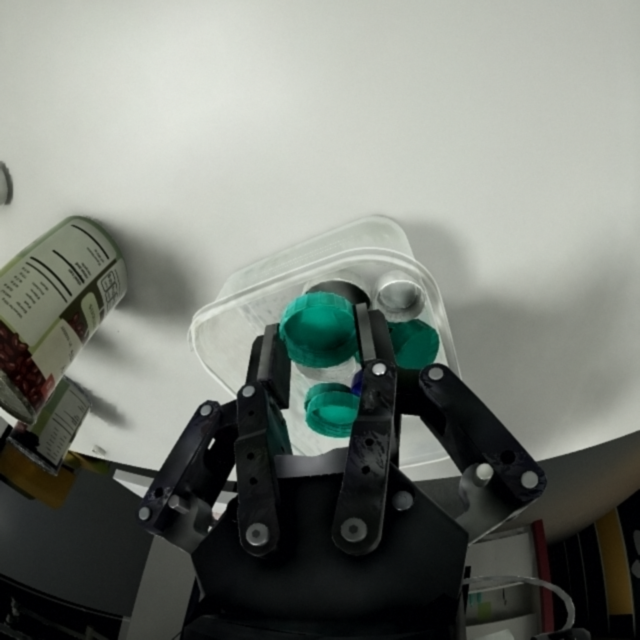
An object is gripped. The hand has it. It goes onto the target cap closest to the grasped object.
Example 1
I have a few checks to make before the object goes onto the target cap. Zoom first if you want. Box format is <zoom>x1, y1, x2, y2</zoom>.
<zoom>240, 250, 400, 410</zoom>
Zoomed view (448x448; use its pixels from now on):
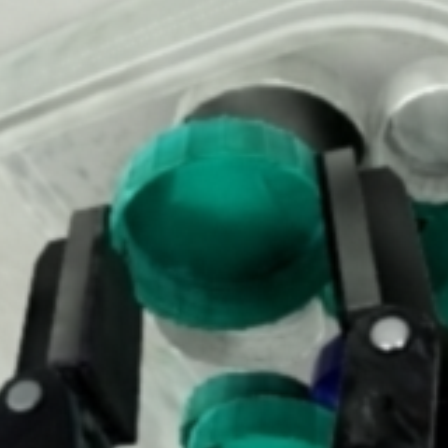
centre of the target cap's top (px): (269,170)
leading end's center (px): (225,205)
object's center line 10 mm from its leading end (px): (225,242)
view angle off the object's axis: 40°
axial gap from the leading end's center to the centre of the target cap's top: 10 mm
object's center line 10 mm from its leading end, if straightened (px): (219,243)
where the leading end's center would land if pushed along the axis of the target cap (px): (231,168)
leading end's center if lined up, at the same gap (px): (266,207)
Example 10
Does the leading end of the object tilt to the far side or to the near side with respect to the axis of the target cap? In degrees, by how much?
far side, 2°
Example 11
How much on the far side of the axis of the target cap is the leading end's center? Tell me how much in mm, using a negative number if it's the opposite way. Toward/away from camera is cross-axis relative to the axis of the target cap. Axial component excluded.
1
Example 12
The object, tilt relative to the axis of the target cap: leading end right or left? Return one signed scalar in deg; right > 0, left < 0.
-6
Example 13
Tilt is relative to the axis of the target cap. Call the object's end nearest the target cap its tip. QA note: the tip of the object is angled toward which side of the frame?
Left
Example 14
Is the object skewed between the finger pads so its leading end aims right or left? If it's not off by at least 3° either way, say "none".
none
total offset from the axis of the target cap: 7 mm
